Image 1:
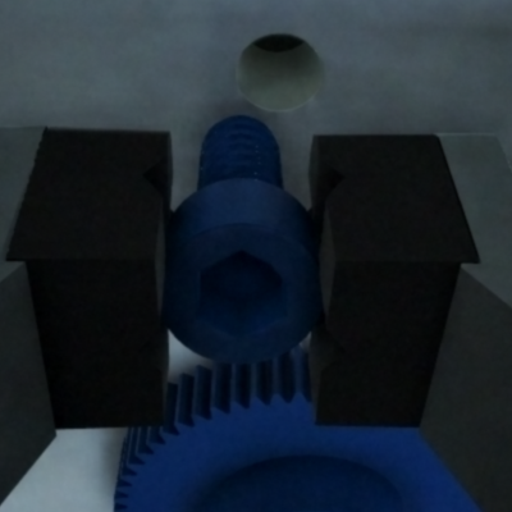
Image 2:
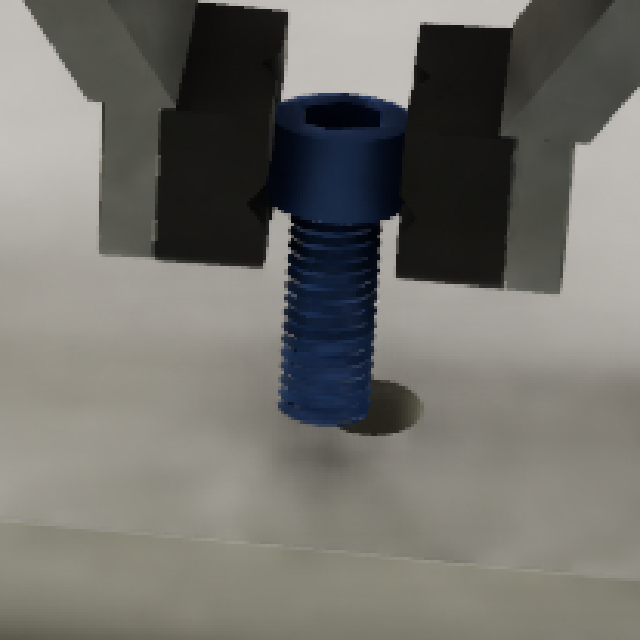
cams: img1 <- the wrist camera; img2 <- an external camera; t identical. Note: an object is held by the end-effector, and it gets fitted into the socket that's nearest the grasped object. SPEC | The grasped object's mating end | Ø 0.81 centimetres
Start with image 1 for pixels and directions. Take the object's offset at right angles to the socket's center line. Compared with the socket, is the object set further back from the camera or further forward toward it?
Further back

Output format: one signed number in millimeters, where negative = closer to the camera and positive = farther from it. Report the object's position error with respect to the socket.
7.1

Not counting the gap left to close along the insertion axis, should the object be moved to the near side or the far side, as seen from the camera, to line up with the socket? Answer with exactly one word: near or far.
near

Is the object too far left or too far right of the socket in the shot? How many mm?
Left, 4.0 mm

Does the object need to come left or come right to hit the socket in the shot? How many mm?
Right, 4.0 mm

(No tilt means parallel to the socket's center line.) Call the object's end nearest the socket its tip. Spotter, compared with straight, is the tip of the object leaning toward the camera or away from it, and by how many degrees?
Away from the camera, 11°
